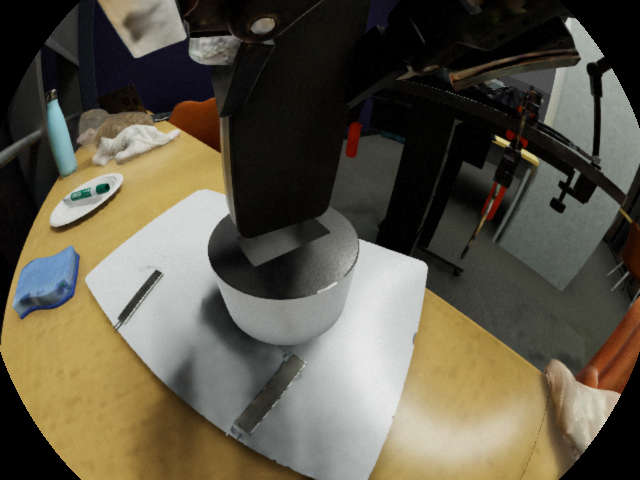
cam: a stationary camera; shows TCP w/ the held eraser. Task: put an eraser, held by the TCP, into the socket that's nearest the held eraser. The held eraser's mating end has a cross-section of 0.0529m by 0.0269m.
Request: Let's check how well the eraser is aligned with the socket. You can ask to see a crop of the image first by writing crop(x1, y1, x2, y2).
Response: crop(120, 0, 450, 330)
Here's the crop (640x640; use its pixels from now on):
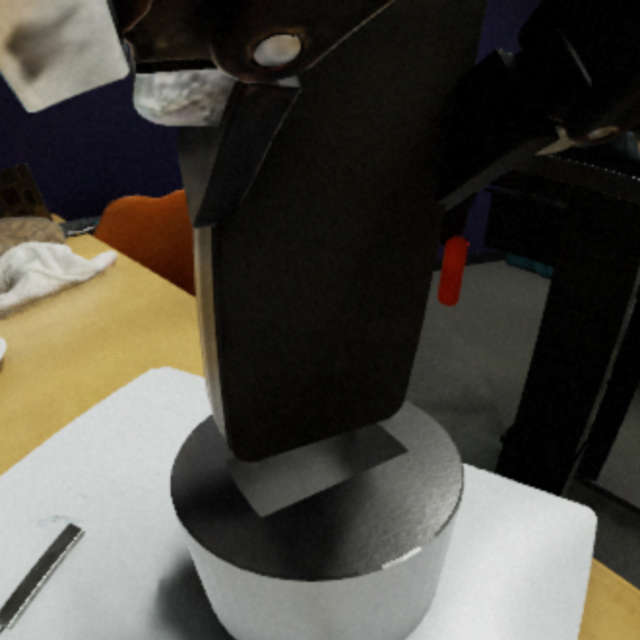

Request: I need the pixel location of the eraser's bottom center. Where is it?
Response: (304, 413)

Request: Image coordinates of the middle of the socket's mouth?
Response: (316, 456)

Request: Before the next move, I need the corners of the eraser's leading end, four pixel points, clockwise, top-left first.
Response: (214, 410), (351, 373), (396, 419), (245, 468)

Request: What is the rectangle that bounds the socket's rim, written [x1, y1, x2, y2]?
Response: [220, 409, 410, 519]

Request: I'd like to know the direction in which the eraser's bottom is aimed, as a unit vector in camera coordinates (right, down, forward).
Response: [-0.14, 0.71, 0.69]

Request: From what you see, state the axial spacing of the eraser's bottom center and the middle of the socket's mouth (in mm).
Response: 18.9 mm

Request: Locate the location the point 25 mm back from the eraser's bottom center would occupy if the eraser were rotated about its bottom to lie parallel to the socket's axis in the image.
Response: (302, 334)

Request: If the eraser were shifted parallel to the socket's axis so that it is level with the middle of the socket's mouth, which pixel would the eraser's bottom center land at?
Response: (306, 464)

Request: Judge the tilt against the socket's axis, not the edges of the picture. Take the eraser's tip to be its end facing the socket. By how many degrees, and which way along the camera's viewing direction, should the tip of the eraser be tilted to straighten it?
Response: 4.4° toward the camera

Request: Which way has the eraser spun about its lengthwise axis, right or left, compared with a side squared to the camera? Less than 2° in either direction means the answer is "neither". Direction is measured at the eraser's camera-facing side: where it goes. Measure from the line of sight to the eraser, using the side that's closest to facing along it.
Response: Right

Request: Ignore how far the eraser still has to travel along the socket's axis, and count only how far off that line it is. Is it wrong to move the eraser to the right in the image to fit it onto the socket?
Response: No

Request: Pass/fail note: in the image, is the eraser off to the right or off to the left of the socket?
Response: Off to the left

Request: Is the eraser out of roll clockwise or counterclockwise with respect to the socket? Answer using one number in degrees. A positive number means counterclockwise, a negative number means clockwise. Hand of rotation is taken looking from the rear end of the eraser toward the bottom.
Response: -4.1

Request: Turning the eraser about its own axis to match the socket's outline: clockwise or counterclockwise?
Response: Counterclockwise

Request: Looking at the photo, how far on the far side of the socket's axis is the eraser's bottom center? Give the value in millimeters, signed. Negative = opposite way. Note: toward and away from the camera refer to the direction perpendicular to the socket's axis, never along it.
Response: -3.7

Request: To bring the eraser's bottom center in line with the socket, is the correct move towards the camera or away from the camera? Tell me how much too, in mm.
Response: Away, 3.7 mm

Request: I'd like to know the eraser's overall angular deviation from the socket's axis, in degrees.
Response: 5.5°
